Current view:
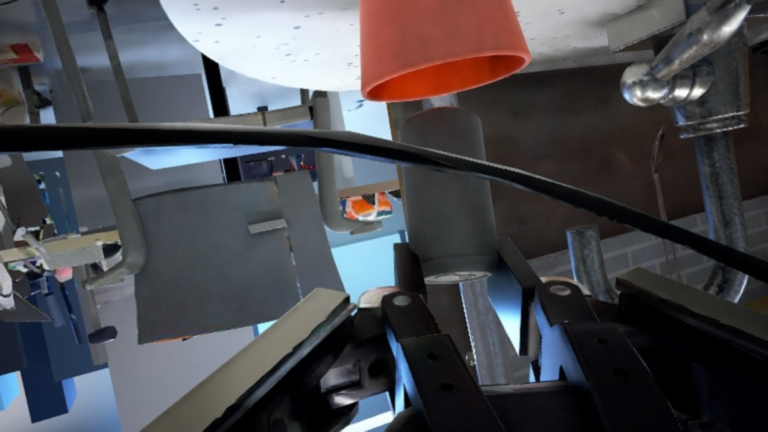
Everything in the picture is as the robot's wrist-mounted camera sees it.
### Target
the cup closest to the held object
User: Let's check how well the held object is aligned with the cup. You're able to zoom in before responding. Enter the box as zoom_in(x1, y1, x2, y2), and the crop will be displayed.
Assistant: zoom_in(270, 20, 570, 320)
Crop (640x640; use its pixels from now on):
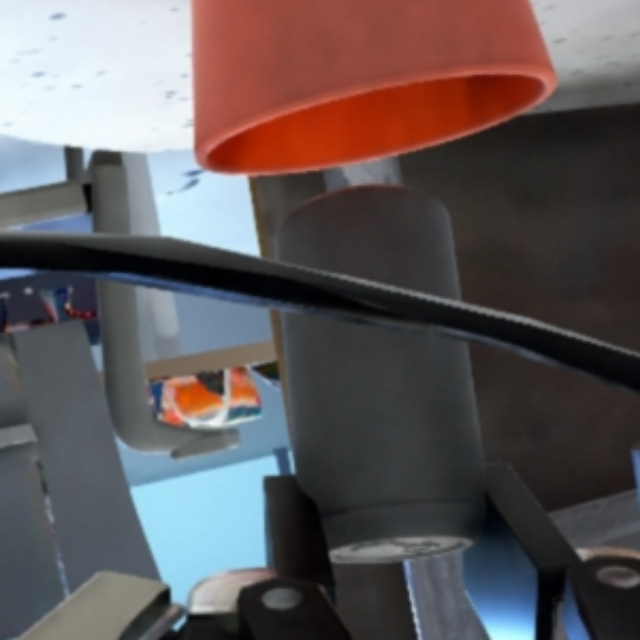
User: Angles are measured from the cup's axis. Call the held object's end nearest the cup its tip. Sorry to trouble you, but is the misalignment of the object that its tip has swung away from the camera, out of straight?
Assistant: Yes
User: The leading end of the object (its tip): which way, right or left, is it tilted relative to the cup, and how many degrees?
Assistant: Right, 3°
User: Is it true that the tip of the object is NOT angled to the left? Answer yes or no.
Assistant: yes
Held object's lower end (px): (360, 220)
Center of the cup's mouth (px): (373, 130)
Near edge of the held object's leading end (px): (353, 180)
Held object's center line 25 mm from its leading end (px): (376, 368)
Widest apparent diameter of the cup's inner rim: 345 px
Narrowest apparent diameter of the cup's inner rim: 66 px
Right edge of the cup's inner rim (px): (544, 92)
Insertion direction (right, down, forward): [-0.18, -0.98, -0.04]
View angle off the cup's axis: 79°
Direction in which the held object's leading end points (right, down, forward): [-0.07, -0.96, 0.28]
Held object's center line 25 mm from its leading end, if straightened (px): (387, 374)
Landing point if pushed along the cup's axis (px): (344, 135)
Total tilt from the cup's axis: 20°
